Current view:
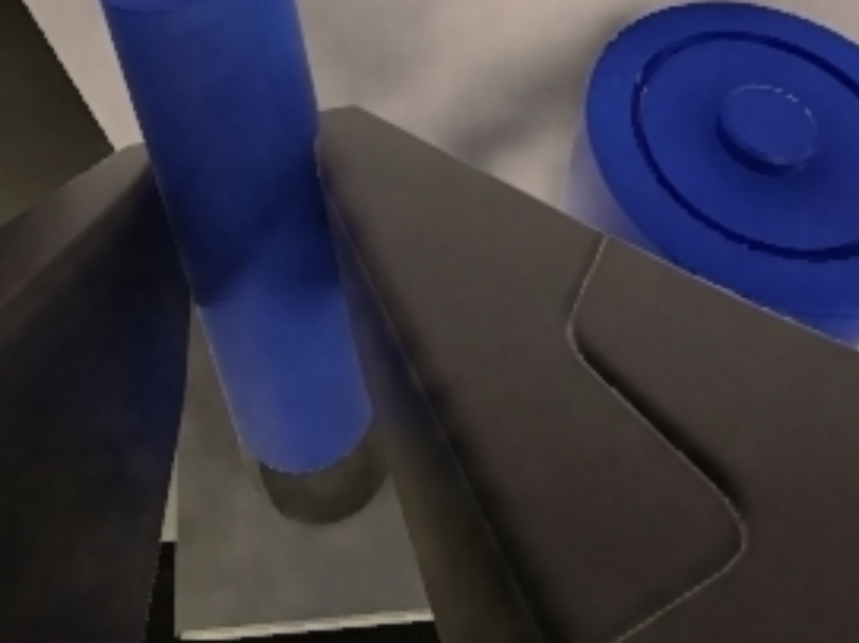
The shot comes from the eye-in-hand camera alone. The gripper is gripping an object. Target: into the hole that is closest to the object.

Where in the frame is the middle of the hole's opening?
(314, 421)
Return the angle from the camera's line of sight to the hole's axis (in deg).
11.7
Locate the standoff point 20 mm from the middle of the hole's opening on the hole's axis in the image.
(289, 374)
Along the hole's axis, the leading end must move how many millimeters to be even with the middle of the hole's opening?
Hard to tell when looking along the axis: roughly 7 to 18 mm. A side view would help.
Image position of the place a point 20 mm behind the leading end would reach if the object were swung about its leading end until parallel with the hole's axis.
(272, 339)
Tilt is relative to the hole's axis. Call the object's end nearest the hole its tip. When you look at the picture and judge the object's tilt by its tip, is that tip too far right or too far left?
The tip is too far right.
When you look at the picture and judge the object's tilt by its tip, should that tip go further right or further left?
The tip should go further left.
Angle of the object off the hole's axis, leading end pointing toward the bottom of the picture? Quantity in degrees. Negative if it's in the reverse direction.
22.3
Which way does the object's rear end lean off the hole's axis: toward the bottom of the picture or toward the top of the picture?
Up
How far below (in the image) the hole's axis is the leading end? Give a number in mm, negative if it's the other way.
-0.1
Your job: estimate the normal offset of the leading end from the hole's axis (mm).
0.2
